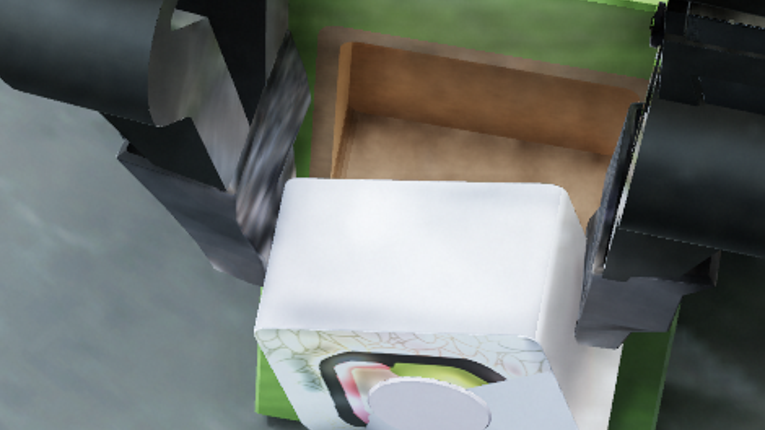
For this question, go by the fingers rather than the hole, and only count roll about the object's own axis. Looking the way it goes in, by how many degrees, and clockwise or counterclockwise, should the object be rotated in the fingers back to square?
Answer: It should be rotated 14° clockwise back to square.
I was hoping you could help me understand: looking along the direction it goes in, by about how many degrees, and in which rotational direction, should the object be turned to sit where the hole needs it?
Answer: 17° clockwise
